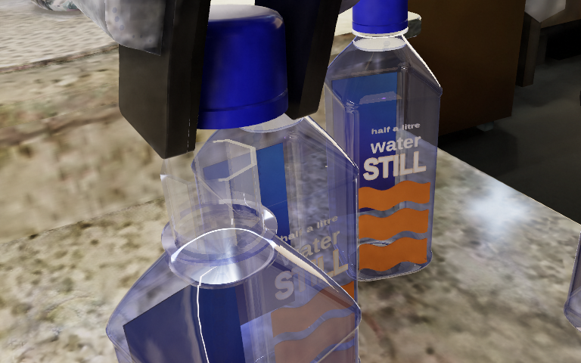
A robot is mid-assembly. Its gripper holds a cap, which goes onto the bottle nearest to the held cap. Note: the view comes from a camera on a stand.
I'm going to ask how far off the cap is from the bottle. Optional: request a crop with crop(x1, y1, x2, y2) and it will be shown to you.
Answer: crop(90, 0, 390, 300)
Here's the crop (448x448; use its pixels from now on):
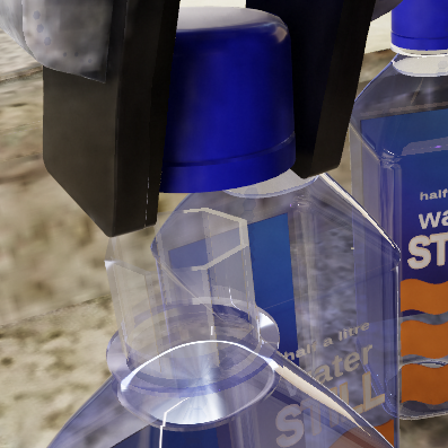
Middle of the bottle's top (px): [177, 239]
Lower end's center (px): [197, 160]
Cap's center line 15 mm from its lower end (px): [191, 67]
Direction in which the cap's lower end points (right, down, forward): [0.02, 0.91, 0.41]
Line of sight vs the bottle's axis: 64 deg
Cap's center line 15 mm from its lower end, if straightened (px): [186, 69]
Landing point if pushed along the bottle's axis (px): [209, 246]
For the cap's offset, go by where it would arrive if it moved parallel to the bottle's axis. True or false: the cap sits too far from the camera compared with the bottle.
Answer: False
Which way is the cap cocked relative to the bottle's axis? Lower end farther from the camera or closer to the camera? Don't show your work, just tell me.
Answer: Closer
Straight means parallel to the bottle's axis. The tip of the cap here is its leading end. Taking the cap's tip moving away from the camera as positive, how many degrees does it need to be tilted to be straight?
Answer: 4°
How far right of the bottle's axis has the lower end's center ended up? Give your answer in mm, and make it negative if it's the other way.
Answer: 5.1
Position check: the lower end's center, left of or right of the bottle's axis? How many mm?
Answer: 5.1 mm right
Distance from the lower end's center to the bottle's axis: 6.8 mm
